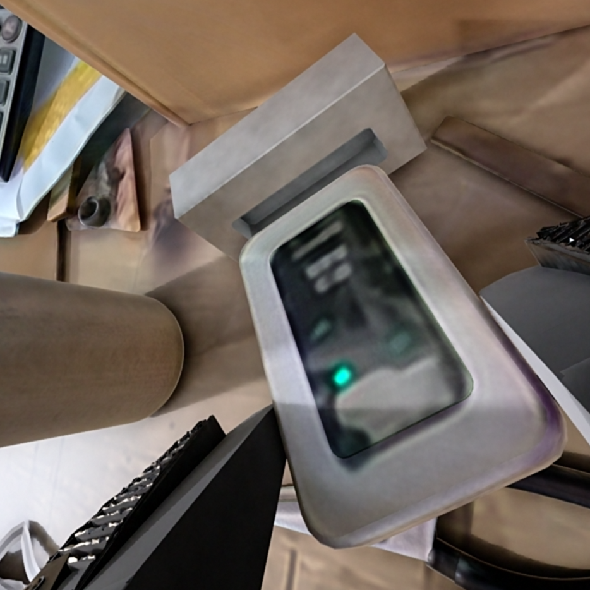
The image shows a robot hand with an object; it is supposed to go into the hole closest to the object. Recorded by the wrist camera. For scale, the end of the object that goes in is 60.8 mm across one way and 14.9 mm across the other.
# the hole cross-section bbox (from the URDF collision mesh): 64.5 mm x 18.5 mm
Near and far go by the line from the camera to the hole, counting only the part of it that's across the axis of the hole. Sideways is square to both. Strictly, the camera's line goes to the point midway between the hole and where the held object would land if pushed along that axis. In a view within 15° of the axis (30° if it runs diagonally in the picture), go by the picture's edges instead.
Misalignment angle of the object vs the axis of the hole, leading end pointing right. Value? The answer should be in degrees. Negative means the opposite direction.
0

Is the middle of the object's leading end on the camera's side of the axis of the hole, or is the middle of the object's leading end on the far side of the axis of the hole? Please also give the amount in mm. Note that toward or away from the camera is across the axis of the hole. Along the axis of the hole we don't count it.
0.1 mm to the far side

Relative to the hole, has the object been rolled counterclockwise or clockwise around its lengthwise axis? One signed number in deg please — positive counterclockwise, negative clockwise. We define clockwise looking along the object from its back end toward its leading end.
0
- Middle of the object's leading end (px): [308, 211]
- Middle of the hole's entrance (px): [309, 190]
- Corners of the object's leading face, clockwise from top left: [243, 240], [357, 160], [374, 183], [264, 257]
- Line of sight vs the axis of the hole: 44°
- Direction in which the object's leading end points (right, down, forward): [-0.26, -0.67, 0.69]
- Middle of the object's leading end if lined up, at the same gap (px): [317, 207]
